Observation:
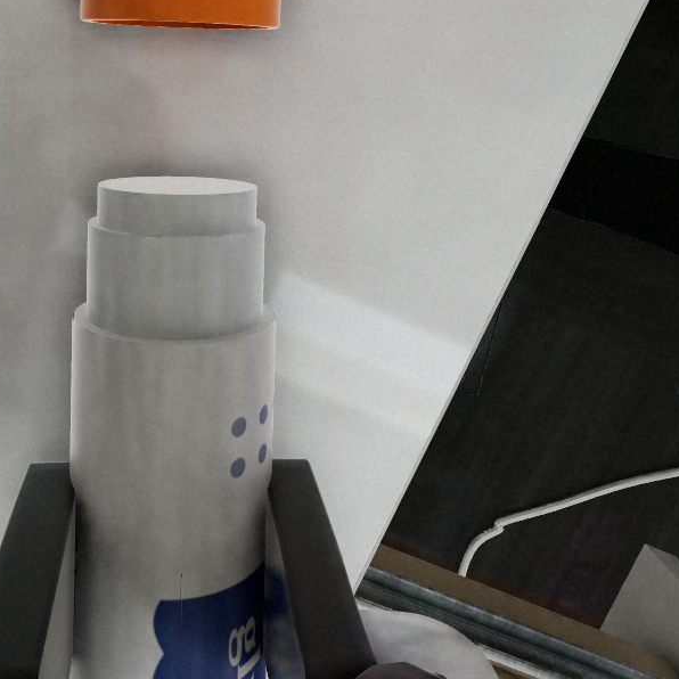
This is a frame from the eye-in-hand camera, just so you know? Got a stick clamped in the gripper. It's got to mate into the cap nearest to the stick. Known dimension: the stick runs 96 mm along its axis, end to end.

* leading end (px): [177, 184]
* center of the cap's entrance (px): [180, 25]
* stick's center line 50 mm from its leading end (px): [169, 550]
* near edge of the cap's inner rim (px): [180, 21]
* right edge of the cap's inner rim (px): [268, 28]
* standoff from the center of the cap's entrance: 0.0213 m
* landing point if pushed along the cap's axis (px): [183, 23]
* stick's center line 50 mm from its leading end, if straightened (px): [166, 534]

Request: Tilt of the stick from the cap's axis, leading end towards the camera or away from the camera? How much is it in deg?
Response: away, 4°

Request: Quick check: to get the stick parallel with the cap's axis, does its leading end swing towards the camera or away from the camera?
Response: towards

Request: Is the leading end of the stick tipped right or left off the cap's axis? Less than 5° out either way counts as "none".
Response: none

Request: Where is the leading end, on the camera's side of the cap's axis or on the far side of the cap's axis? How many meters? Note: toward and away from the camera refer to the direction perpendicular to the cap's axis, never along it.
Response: Can't tell exactly from this view: somewhere between 0.0090 m to the camera's side and 0.0120 m to the far side. A closer look or another angle would help.
